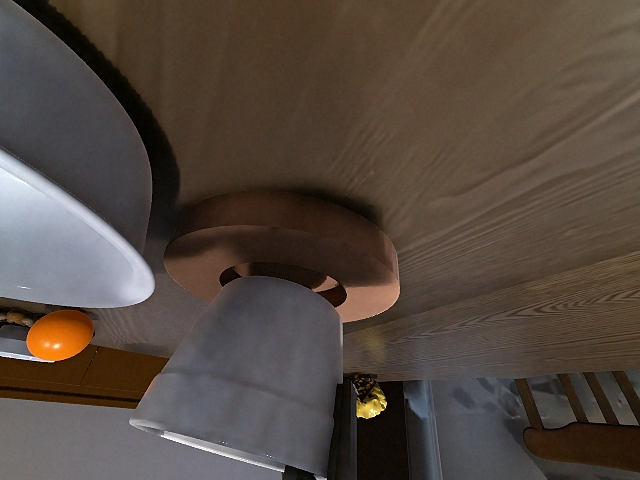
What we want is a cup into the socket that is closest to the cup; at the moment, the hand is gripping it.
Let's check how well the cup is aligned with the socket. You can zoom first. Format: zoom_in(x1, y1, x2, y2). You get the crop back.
zoom_in(180, 200, 460, 480)
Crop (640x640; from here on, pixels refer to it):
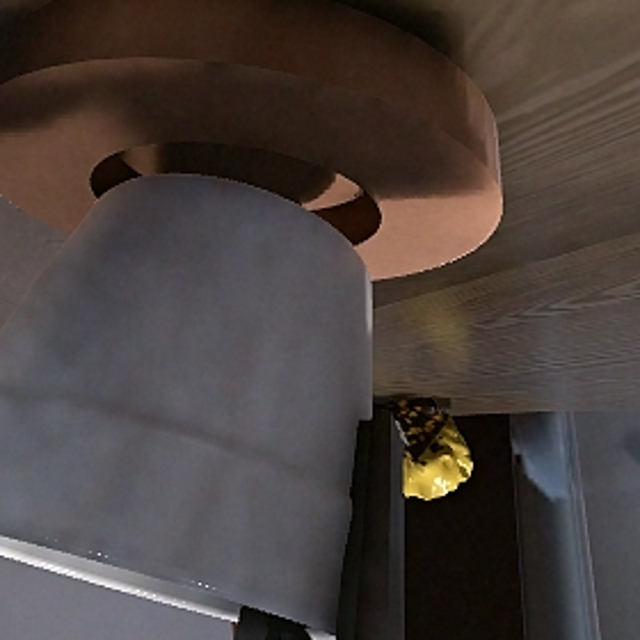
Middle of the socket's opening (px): (237, 210)
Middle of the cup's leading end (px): (232, 254)
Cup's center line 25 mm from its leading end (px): (199, 353)
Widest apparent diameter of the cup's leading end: 280 px
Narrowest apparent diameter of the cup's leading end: 131 px
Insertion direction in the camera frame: [0.09, -0.84, 0.54]
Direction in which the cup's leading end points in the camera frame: [0.20, -0.71, 0.68]
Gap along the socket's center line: 13.3 mm
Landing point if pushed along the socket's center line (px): (241, 205)
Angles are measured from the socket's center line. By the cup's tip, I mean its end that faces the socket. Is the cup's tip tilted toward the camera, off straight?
No.
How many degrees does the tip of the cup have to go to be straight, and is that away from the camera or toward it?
10°, toward the camera
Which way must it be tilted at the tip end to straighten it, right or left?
left
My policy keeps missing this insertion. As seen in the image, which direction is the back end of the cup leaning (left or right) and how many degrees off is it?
Left, 8 degrees
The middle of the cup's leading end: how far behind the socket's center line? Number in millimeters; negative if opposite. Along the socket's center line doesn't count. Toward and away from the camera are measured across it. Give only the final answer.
-4.4
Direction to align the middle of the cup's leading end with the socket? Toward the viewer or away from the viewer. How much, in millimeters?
Away, 4.4 mm
